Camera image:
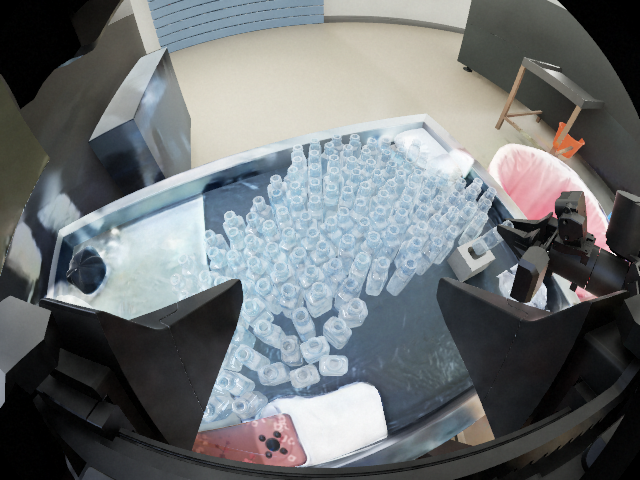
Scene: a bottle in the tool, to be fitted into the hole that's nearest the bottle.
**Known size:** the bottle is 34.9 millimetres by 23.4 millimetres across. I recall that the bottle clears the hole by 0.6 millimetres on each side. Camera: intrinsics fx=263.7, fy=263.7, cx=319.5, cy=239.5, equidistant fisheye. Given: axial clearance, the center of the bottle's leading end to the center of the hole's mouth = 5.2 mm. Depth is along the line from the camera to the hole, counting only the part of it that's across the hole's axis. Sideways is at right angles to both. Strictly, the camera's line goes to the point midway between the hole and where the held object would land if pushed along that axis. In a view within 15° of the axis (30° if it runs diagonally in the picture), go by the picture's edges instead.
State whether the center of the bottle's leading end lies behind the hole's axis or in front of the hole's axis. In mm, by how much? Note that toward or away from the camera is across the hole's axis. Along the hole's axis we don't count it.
Hard to tell from this view: somewhere between 4.0 mm behind and 15.0 mm behind. A closer look or another angle would help.

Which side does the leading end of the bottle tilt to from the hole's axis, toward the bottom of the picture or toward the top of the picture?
Up

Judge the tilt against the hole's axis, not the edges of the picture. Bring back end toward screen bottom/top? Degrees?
Toward screen top, 9°

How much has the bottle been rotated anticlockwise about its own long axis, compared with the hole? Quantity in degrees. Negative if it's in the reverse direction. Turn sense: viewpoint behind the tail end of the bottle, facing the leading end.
1

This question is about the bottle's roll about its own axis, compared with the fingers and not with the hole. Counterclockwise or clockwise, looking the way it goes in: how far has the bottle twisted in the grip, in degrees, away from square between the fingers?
clockwise, 10 degrees

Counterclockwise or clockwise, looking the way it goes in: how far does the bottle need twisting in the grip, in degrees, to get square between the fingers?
counterclockwise, 10 degrees

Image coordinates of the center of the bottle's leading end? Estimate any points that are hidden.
(480, 247)

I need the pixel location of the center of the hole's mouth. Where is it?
(477, 251)

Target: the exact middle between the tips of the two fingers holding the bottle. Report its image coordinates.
(500, 225)

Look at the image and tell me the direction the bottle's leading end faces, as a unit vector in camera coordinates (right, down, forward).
[-0.07, 0.41, 0.91]

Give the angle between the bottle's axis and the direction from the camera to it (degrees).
44°

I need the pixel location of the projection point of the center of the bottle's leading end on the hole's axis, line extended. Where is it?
(478, 249)

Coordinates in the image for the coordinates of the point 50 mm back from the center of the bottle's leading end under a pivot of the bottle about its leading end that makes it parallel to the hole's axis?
(494, 230)
